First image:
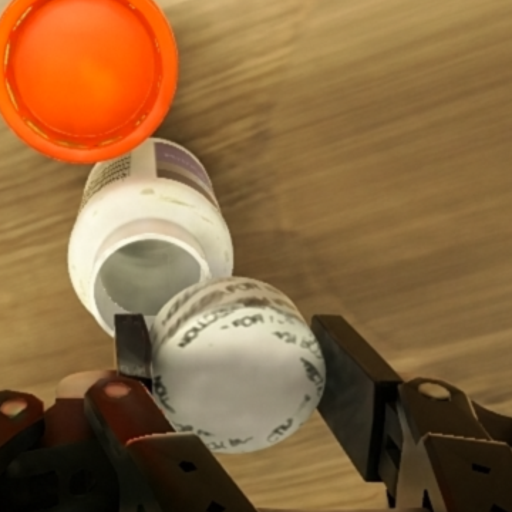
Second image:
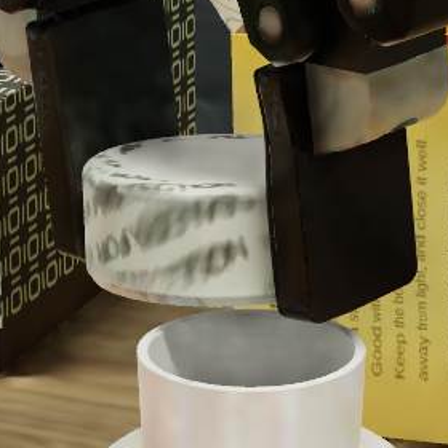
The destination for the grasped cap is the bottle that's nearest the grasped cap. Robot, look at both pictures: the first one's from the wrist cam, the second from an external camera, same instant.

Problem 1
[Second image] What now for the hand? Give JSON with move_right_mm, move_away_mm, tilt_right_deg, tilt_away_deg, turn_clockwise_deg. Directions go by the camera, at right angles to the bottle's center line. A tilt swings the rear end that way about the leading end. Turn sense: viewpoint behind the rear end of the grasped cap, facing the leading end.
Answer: {"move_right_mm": 4.0, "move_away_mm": -21.6, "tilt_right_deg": 0, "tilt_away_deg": -5, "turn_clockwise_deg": 0}
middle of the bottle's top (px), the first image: (150, 293)
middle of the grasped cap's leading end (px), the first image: (225, 344)
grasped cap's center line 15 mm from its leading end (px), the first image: (237, 380)
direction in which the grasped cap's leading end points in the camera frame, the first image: [0.00, -0.35, 0.94]
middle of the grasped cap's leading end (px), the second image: (222, 275)
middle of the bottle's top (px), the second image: (251, 347)
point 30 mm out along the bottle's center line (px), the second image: (250, 138)
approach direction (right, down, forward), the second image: [0.00, 0.96, 0.29]
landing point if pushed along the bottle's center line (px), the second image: (222, 293)
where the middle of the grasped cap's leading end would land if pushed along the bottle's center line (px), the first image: (223, 338)
